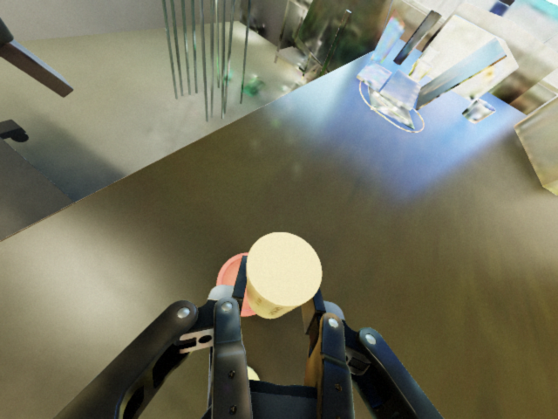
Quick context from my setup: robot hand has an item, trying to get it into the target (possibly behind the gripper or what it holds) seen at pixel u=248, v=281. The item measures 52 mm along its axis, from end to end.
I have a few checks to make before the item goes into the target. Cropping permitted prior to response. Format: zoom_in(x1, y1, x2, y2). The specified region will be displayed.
zoom_in(170, 250, 330, 410)
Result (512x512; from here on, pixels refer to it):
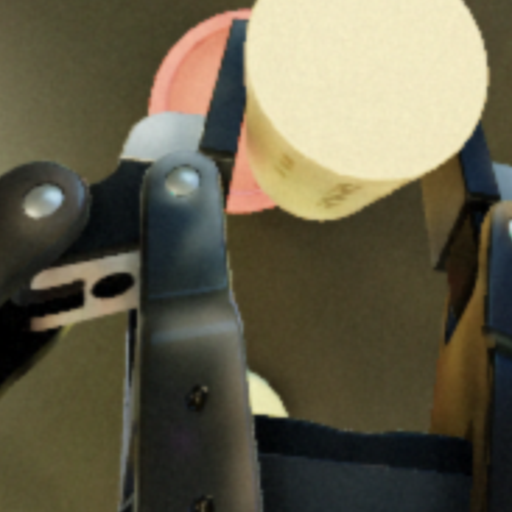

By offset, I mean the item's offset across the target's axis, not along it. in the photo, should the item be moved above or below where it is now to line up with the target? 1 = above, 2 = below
1

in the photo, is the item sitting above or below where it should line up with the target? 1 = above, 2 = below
2

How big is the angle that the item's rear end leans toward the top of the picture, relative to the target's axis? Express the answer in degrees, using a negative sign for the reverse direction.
+10

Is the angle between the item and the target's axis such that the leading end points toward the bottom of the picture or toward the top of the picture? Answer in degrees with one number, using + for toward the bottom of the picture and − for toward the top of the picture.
+10

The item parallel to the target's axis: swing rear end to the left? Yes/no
no

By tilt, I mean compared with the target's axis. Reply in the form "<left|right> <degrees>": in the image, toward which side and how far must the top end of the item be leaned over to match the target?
right 4
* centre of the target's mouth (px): (250, 102)
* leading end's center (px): (320, 135)
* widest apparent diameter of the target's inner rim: 172 px
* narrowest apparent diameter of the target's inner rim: 161 px
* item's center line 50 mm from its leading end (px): (368, 51)
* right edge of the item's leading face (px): (392, 137)
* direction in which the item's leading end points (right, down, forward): [-0.22, 0.64, 0.73]

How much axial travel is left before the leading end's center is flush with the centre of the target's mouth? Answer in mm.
Can't tell exactly from nearly end-on: about 14 to 34 mm. A side view would help.
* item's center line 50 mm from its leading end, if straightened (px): (386, 99)
